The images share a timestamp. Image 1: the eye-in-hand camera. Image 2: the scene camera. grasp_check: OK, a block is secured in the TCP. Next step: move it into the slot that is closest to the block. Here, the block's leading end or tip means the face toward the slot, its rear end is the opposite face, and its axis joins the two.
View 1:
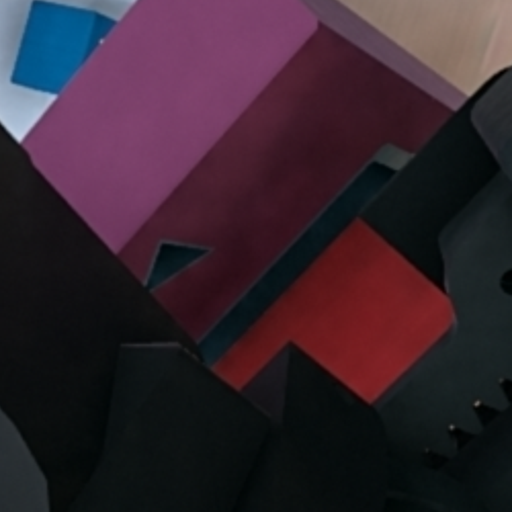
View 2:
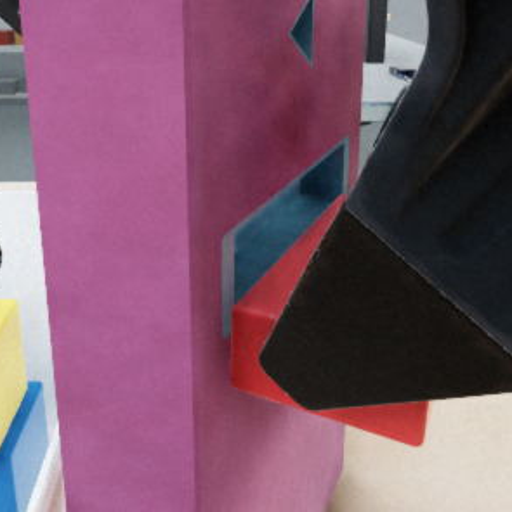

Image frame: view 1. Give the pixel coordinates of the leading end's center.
(299, 294)
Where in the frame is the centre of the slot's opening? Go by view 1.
(283, 277)
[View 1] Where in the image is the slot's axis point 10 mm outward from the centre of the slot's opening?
(313, 314)
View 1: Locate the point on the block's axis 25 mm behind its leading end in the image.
(372, 385)
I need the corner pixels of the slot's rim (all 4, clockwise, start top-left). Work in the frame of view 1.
(373, 160), (405, 173), (207, 378), (163, 380)
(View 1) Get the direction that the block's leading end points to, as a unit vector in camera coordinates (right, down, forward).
[-0.61, -0.70, 0.37]
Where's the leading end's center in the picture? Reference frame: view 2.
(294, 270)
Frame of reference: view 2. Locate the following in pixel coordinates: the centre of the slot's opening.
(300, 214)
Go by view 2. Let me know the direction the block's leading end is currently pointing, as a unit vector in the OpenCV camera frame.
[-0.90, -0.12, 0.41]
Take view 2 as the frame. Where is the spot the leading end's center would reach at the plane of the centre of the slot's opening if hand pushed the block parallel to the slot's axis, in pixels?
(293, 270)
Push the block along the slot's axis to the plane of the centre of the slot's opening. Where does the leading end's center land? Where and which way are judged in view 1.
(298, 292)
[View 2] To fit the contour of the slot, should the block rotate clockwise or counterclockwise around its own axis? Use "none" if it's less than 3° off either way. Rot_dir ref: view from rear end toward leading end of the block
none
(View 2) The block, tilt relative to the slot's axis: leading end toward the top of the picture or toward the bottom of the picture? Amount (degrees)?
up, 1°
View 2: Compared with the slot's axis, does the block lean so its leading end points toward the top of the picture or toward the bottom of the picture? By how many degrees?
up, 1°
